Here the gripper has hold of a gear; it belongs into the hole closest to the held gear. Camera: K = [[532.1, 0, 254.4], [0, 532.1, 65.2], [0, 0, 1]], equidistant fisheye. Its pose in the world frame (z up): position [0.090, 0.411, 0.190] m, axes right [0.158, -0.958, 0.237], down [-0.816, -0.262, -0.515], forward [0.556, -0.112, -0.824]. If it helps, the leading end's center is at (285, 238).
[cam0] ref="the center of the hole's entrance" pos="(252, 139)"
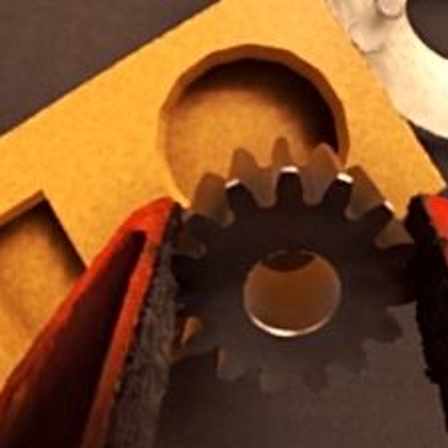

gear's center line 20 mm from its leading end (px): (290, 281)
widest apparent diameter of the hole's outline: 194 px
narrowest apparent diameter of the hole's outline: 191 px
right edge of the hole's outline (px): (350, 138)
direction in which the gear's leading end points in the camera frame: [0.01, -0.06, 1.00]
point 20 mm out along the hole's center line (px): (255, 131)
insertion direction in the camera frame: [-0.02, 0.21, 0.98]

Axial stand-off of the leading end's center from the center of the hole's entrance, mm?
Can't tell exactly when looking along the axis: roughly 4 to 17 mm. A look from the side would help.
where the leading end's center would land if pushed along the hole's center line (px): (281, 233)

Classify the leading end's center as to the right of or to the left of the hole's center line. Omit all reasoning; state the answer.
right

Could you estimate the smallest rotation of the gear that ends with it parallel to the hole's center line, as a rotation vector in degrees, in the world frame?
[-1, 15, -3]

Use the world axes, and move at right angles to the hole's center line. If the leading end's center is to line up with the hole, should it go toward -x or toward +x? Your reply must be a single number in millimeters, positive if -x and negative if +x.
-18.1

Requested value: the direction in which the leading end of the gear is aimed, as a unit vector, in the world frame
[0.60, -0.10, -0.79]

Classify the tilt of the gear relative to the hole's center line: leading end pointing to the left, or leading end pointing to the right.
right

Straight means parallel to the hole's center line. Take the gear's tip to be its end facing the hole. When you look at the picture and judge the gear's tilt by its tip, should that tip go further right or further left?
The tip should go further left.

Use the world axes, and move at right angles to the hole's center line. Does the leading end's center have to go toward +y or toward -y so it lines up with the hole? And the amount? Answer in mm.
+y, 11.1 mm

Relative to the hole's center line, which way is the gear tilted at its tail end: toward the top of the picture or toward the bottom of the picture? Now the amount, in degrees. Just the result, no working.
down, 15°

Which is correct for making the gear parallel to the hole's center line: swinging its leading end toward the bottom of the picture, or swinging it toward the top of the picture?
down

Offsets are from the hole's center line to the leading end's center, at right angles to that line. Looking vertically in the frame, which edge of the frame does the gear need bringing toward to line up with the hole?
The top edge
